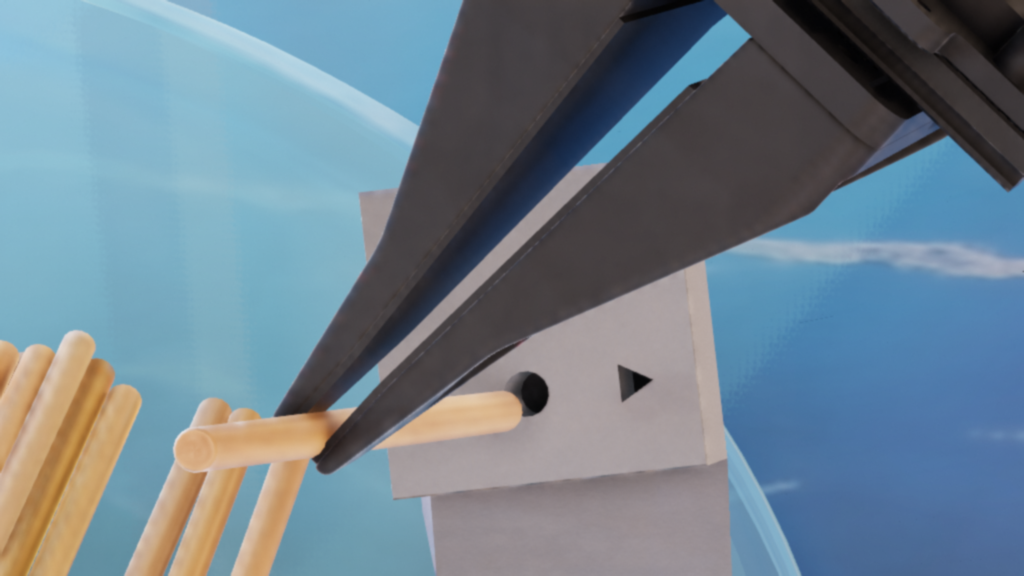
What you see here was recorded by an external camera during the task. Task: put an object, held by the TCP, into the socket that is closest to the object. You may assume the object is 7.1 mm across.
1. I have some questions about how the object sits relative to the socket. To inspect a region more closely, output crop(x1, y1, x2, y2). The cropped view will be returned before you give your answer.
crop(450, 360, 570, 480)
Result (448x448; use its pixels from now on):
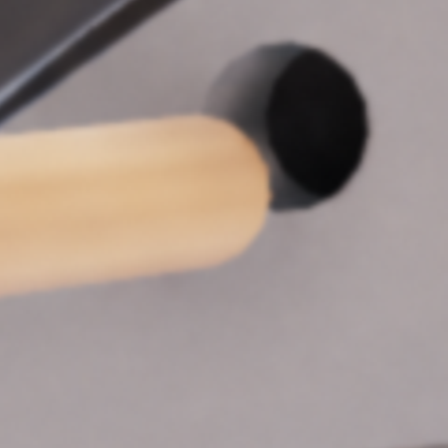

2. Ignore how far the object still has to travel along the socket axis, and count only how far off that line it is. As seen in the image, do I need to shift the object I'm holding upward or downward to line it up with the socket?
upward

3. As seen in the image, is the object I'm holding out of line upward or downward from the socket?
downward

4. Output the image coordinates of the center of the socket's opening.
[284, 127]

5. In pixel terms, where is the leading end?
[195, 191]

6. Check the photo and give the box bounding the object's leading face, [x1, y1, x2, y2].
[119, 115, 270, 267]

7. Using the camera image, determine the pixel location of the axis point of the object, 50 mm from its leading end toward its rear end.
[40, 211]

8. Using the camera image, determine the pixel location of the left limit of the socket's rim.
[199, 126]

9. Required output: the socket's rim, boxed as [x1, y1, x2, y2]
[201, 42, 367, 211]

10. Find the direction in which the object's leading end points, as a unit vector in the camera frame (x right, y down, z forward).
[0.13, 0.01, 0.99]

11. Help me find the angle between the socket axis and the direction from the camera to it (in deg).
7°

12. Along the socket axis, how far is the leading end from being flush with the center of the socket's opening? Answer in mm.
Can't tell exactly from nearly end-on: roughly 0 to 41 mm. A look from the side would help.

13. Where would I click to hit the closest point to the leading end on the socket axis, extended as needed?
[242, 131]

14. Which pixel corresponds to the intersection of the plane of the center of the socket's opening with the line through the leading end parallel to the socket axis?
[238, 185]
